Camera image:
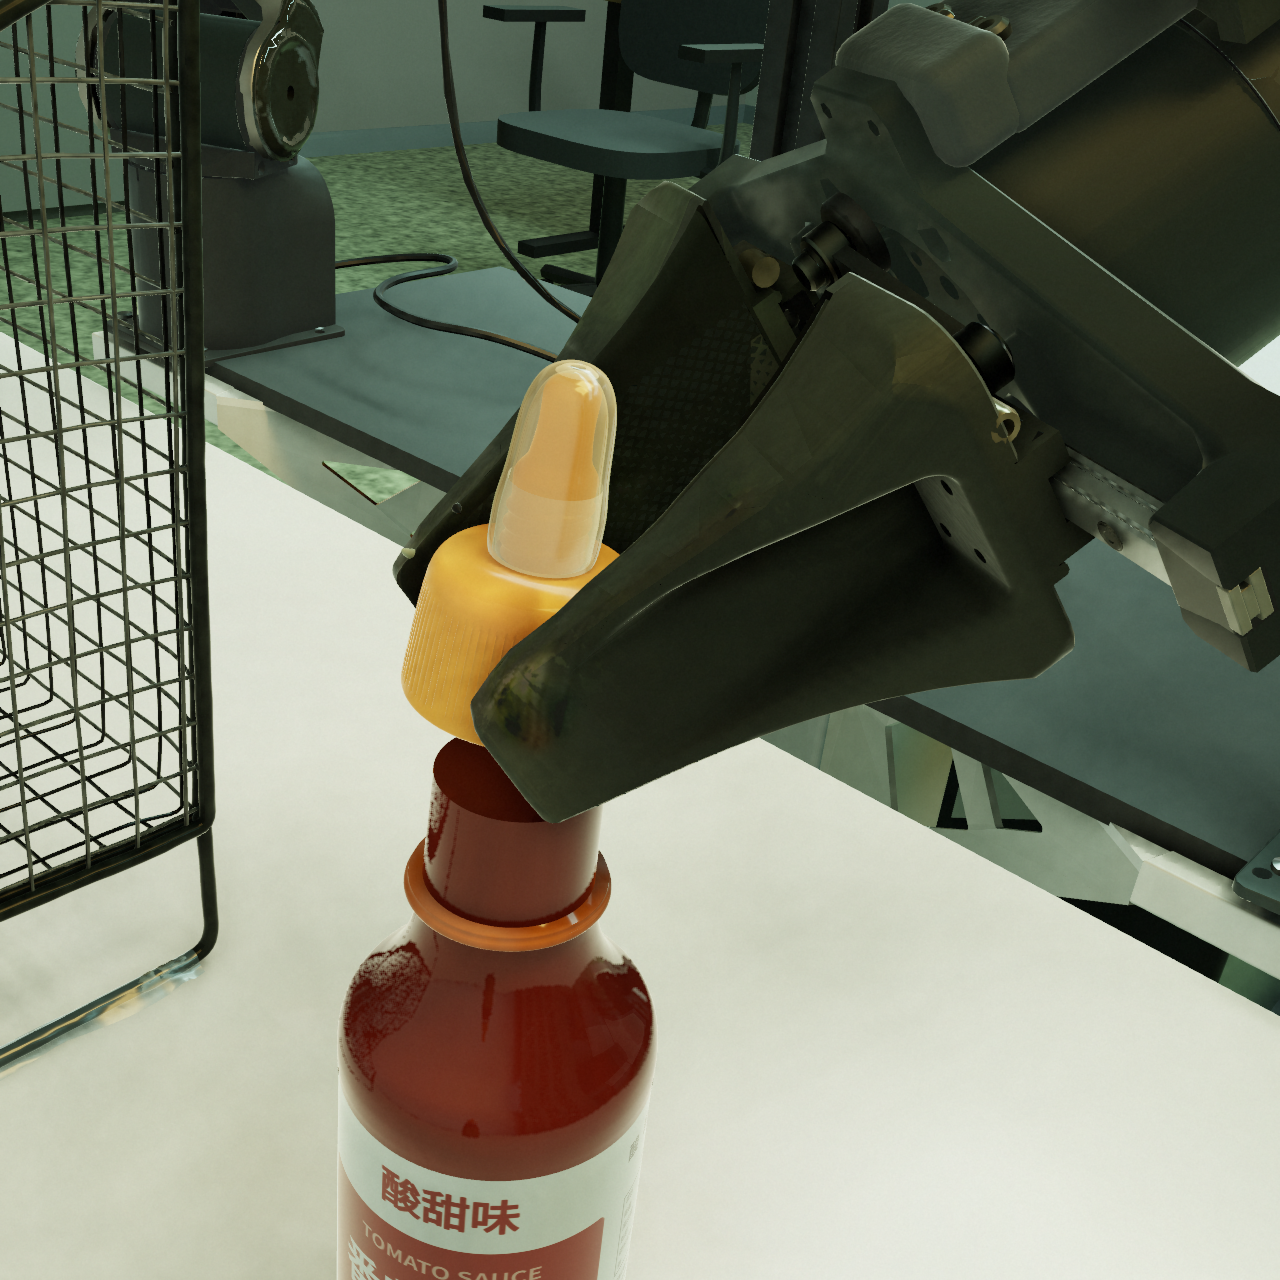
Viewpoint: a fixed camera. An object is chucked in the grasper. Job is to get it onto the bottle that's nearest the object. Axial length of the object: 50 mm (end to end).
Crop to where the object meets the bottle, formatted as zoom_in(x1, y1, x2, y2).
zoom_in(150, 390, 770, 1010)
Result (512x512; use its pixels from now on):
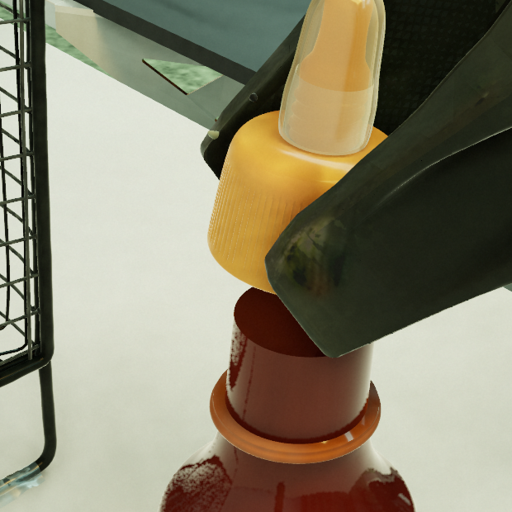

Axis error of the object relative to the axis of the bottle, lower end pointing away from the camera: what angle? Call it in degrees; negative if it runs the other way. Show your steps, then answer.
Lower end at (299, 251)
30 mm back along its center line: (330, 95)
If it were straight, that would be at (310, 94)
The difference has a component of 1.9 px away from the camera
At about 2.45 px/mm, that's 1.9 / 2.45 = 0.8 mm
Its upper end leans asin(0.8 / 30) = 2° that way, so its lower end points towards the camera
So: -2

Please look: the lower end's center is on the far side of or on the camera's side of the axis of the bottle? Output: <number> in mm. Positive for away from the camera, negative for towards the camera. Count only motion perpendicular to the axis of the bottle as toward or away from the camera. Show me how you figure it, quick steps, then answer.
Lower end at (299, 251), bottle at (305, 314)
Gap along the axis ≈ 6.9 mm
Pushed straight on, it lands at (297, 285)
Its miss has a component of 28.2 px away from the camera
Scale that way ≈ 3.17 px/mm
Offset = 28.2 / 3.17 = 8.9 mm
So: 8.9
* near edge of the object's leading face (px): (296, 301)
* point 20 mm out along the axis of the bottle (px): (313, 212)
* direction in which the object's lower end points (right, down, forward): [-0.21, 0.87, 0.44]
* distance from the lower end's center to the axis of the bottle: 9.1 mm
